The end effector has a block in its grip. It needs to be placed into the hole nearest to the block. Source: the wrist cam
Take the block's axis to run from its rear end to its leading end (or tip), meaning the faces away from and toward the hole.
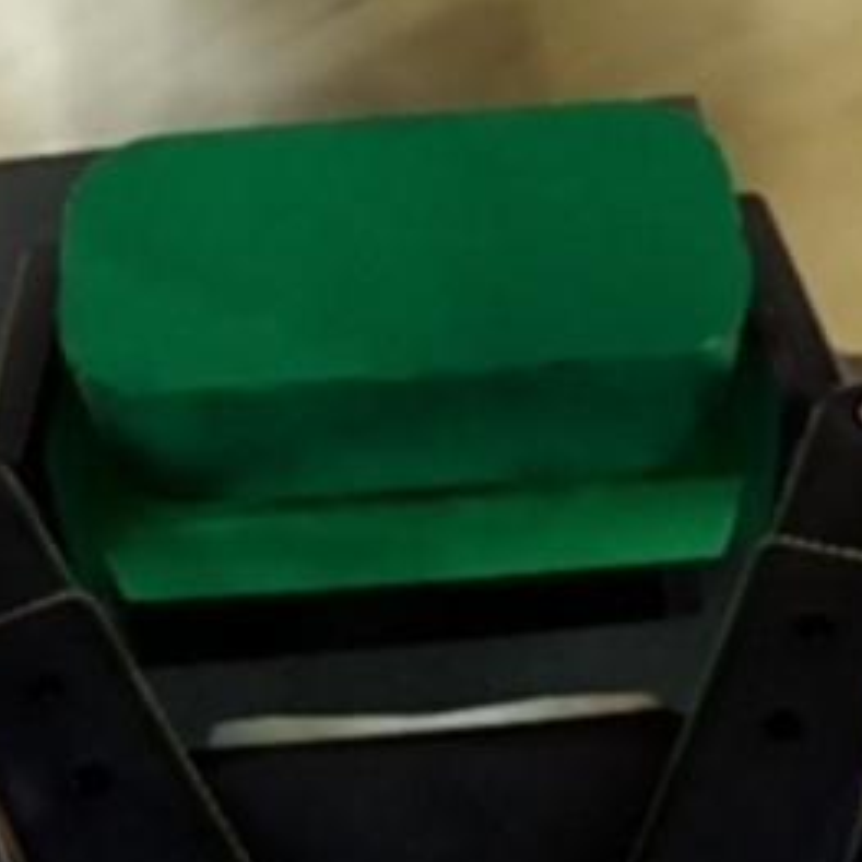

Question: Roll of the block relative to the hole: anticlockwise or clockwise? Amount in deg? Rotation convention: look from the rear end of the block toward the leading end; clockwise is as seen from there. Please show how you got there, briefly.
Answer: Across its leading end, its midline runs from (126, 469) to (703, 425)
Matched to the hole, that would run from (126, 476) to (701, 419)
So it's rolled about 1° clockwise
So: Clockwise, 1°

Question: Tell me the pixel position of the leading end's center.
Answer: (414, 448)

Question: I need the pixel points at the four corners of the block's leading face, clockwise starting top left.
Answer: (129, 347), (681, 305), (725, 556), (123, 602)

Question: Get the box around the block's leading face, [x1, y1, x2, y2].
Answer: [123, 305, 725, 602]

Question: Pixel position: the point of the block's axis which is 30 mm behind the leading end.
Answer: (404, 295)

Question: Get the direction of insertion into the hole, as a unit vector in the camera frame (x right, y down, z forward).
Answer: [0.04, 0.51, 0.86]

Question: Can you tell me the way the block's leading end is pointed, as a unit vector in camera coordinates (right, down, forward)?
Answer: [0.05, 0.51, 0.86]

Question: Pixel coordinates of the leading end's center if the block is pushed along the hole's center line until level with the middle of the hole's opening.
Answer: (417, 502)

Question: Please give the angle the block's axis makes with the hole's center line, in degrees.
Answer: 1°
